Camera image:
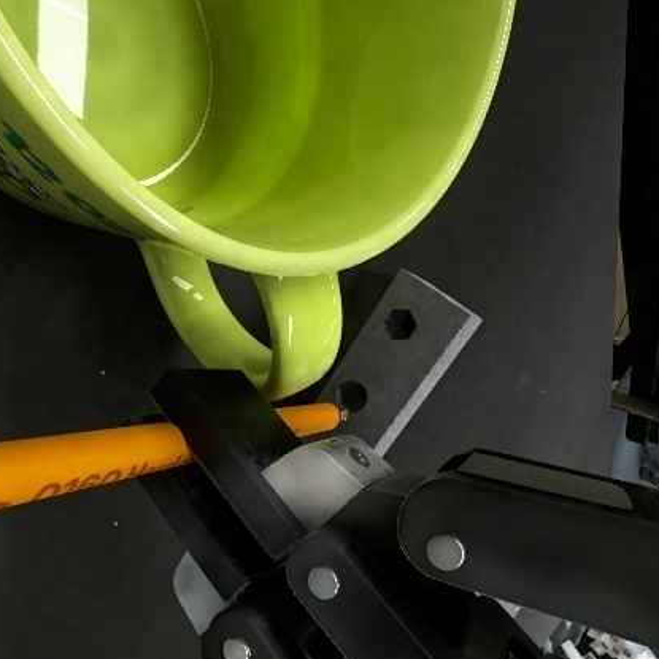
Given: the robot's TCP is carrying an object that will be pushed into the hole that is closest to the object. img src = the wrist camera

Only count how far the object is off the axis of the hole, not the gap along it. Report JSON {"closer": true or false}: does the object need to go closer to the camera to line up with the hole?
{"closer": true}
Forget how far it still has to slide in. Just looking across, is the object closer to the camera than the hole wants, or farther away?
farther away
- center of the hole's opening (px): x=351, y=396
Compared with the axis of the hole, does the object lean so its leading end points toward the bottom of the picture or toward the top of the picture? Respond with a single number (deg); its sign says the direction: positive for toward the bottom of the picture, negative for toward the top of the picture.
5
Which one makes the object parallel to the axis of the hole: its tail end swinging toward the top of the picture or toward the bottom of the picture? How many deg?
down, 5 degrees
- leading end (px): x=342, y=413
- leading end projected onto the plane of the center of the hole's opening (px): x=345, y=412
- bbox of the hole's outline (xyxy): [336, 380, 367, 412]
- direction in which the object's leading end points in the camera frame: [0.43, -0.11, 0.90]
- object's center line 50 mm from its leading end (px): x=247, y=431
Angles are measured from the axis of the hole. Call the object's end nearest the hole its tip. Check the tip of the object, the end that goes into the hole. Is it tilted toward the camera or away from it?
Toward the camera
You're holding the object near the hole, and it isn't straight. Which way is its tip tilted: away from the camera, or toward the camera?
toward
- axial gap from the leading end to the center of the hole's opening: 2.5 mm
